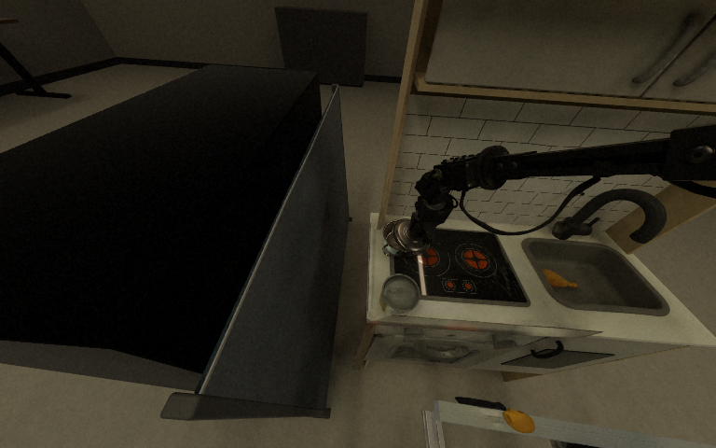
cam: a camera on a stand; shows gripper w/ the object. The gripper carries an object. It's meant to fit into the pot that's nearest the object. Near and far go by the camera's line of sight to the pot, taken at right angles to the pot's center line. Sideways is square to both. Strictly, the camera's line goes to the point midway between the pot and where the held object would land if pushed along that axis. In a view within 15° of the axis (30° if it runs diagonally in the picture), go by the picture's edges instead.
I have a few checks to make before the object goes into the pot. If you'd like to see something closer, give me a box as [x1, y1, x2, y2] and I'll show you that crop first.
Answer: [370, 190, 470, 290]
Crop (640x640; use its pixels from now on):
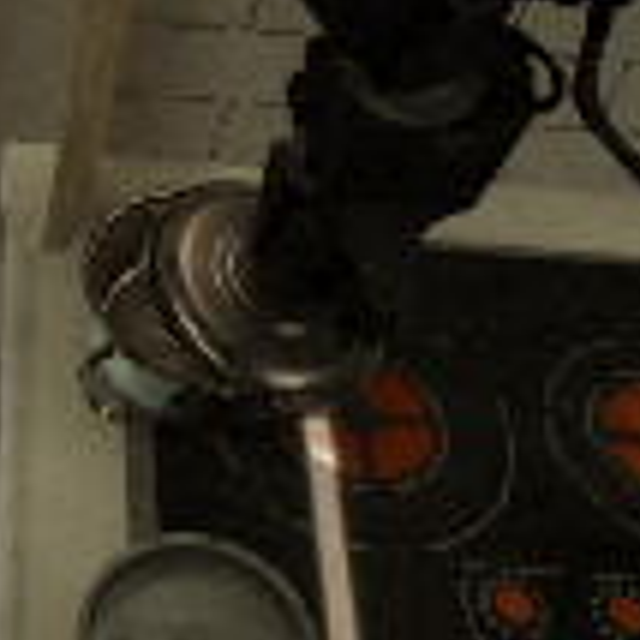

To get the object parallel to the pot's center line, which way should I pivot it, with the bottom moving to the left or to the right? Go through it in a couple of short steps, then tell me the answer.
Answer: Bottom at (265, 291)
10 mm back along its center line: (279, 276)
If it were straight, that would be at (272, 272)
The difference has a component of 7.5 px to the right
At about 3.08 px/mm, that's 7.5 / 3.08 = 2.4 mm
Its top leans asin(2.4 / 10) = 14° that way, so its bottom points to the left
So: Right

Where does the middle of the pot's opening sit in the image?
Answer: (220, 284)

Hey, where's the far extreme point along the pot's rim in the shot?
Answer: (252, 198)

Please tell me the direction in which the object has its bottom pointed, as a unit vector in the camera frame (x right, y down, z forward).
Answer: [-0.25, 0.55, 0.79]

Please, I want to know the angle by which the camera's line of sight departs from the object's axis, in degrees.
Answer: 43°

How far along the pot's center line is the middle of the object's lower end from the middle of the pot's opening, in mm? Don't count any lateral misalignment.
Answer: Hard to tell at this size: roughly 0 to 42 mm. A closer look would settle it.

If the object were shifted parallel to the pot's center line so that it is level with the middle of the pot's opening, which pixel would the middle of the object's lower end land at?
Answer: (254, 322)
